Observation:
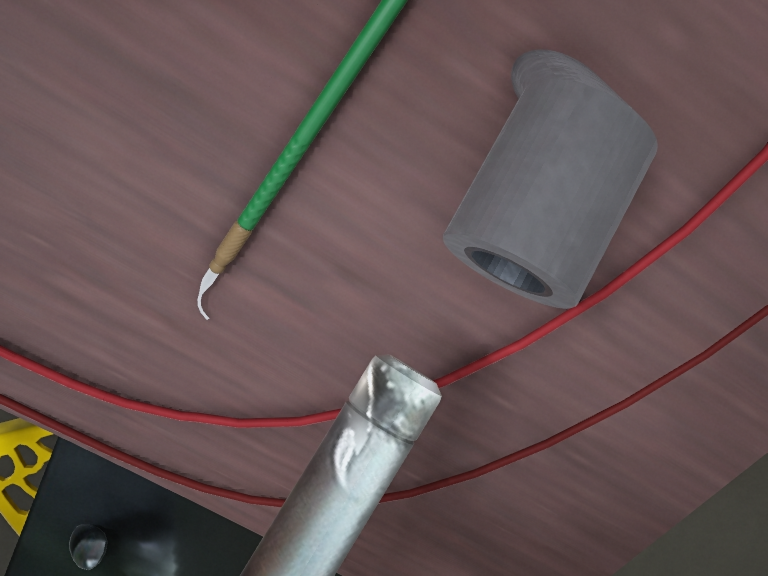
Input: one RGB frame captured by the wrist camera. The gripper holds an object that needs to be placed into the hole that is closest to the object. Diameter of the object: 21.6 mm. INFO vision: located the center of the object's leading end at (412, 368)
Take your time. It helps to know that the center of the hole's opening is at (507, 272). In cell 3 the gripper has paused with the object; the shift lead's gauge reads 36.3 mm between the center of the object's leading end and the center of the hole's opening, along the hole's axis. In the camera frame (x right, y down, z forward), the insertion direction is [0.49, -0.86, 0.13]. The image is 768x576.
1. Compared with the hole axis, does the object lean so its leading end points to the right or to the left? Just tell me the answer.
right

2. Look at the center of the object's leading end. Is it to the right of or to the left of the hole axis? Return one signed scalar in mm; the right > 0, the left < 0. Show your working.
Leading end at (412, 368), hole at (507, 272)
Gap along the axis ≈ 36.3 mm
Pushed straight in, it lands at (475, 254)
Its miss has a component of 36.8 px to the left
Scale that way ≈ 3.62 px/mm
Offset = 36.8 / 3.62 = 10.2 mm
Final answer: -10.2

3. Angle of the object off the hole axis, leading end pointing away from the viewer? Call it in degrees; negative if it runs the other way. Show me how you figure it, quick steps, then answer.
If it were straight, the object would be seen about 87° from end-on
It's seen about 92° from end-on
Its tail end leans 92 - 87 = 5° away from the viewer, so its leading end points toward the viewer
Final answer: -5

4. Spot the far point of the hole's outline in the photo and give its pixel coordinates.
(502, 279)

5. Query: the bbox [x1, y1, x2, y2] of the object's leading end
[382, 350, 443, 387]

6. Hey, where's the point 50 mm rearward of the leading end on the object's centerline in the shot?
(316, 527)

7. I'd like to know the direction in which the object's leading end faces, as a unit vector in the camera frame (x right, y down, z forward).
[0.52, -0.85, 0.03]

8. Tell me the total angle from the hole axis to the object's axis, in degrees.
6 degrees
